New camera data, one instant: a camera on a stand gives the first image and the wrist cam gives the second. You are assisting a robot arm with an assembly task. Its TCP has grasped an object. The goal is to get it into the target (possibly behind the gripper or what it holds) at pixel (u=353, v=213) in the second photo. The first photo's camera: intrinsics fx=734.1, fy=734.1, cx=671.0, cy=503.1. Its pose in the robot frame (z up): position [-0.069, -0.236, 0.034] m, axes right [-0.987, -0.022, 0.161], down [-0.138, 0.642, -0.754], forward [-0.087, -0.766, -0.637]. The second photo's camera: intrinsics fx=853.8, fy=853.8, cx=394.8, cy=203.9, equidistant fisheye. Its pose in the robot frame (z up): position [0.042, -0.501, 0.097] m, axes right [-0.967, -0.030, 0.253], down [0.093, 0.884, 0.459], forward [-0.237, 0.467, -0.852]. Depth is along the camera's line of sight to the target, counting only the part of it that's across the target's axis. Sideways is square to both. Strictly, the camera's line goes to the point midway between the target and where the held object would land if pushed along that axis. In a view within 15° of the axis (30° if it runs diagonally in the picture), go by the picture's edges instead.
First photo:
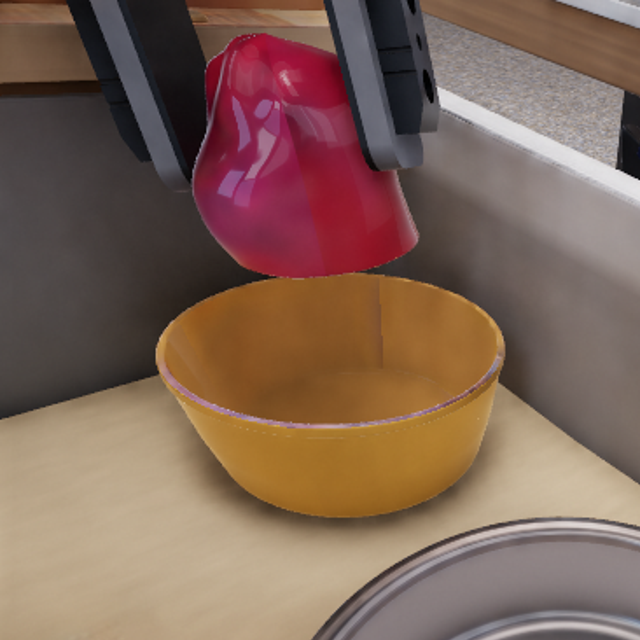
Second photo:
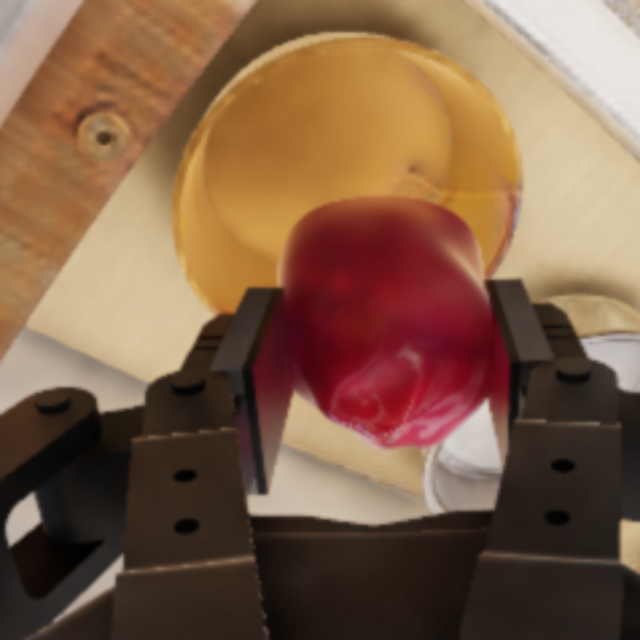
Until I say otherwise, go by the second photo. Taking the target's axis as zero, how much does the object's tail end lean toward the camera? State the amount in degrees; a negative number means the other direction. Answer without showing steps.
3
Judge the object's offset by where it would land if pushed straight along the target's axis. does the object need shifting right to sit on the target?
yes
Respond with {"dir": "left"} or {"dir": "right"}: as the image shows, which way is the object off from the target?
{"dir": "left"}
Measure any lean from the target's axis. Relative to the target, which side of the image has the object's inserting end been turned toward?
Right
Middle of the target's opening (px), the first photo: x=342, y=340
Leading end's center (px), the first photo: x=324, y=244
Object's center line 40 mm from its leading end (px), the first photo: x=276, y=48
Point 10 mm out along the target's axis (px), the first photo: x=337, y=304
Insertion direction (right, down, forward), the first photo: [-0.16, 0.75, 0.64]
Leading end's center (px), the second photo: x=377, y=279
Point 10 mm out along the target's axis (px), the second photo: x=363, y=235
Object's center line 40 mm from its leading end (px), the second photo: x=410, y=409
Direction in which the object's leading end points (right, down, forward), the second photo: [-0.15, -0.46, 0.88]
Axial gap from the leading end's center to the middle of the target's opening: 26 mm
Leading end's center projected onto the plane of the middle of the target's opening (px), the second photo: x=350, y=218
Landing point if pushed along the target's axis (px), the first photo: x=338, y=341
